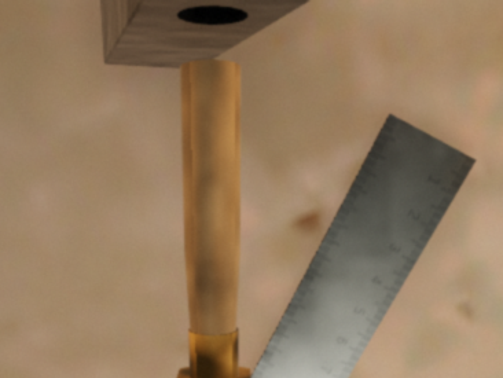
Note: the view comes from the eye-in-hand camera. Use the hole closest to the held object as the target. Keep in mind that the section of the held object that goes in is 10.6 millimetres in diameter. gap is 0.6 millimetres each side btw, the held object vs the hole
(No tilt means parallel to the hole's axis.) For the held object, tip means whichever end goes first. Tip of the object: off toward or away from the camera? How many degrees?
Away, 3.6°

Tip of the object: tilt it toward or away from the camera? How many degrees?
Toward, 3.6°

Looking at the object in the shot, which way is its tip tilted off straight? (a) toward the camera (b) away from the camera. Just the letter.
b

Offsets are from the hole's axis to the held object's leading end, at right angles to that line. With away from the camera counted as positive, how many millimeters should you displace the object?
-2.8 mm
